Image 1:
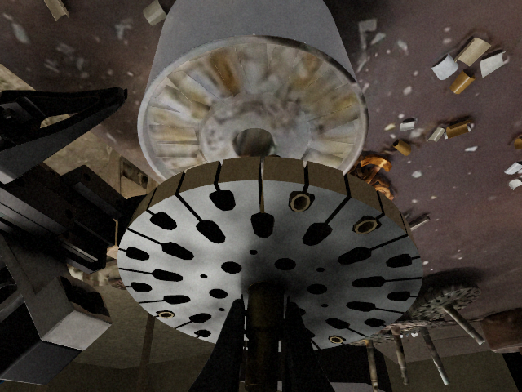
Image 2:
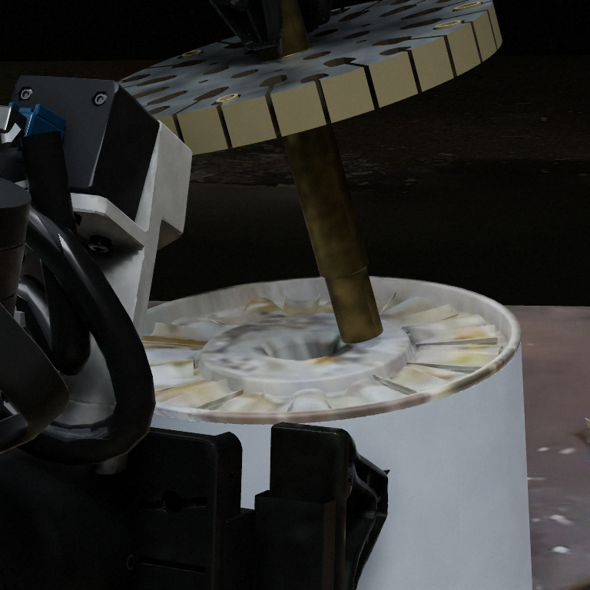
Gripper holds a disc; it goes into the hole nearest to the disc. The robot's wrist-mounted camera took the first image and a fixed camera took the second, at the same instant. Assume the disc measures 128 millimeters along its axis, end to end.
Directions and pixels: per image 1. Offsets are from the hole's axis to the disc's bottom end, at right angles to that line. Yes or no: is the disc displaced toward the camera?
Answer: No

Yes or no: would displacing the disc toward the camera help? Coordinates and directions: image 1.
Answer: Yes

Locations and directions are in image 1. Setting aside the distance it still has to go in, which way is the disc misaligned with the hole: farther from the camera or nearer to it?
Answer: Farther

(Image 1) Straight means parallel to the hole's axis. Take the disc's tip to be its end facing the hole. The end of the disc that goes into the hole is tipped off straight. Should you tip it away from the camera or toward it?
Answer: toward

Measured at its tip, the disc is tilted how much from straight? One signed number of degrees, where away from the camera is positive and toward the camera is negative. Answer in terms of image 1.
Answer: +9°

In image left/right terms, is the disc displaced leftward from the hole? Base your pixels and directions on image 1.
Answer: No

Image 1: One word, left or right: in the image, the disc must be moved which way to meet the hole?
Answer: left

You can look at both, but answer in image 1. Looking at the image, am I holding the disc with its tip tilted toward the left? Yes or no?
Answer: No

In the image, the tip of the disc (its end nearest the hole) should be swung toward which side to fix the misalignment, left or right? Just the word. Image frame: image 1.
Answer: left

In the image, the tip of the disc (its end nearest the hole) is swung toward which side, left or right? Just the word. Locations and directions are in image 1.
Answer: right
